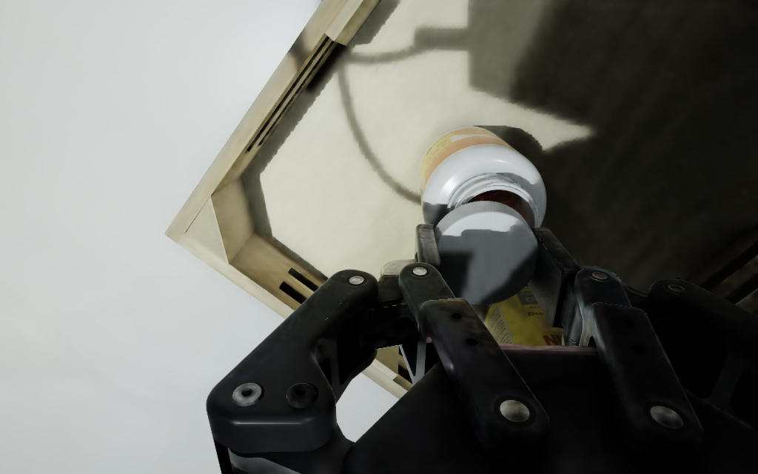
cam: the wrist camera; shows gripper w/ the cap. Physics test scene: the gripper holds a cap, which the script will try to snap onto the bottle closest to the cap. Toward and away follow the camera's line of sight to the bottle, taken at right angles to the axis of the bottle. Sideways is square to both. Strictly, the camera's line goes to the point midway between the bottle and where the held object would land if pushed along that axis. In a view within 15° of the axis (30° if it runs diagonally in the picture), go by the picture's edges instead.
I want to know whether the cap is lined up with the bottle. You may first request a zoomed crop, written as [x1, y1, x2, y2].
[350, 140, 590, 380]
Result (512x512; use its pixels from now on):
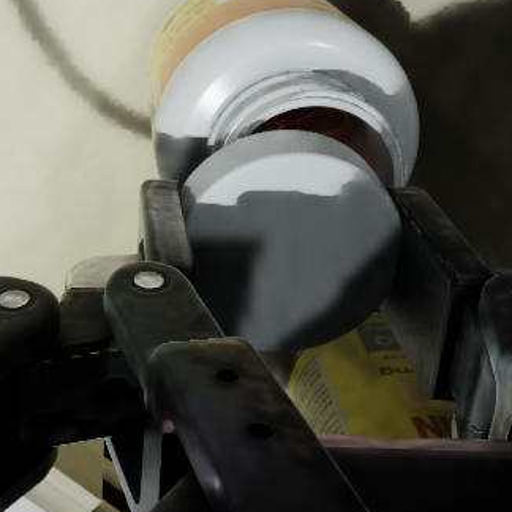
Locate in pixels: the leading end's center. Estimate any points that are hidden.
(276, 230)
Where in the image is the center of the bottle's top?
(309, 186)
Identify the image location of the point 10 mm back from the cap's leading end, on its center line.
(287, 256)
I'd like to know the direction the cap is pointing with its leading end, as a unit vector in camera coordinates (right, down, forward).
[0.02, -0.44, 0.90]
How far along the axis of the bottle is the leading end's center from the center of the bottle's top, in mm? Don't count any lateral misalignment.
8.3 mm
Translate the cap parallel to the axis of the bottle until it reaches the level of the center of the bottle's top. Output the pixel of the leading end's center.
(269, 213)
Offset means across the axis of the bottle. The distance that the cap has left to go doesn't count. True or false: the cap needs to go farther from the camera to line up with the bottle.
False
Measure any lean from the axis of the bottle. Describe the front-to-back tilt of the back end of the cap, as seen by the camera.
Leaning away from the camera
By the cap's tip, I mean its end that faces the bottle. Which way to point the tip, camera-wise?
Away from the camera.
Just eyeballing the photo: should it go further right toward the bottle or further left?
It should go further right.
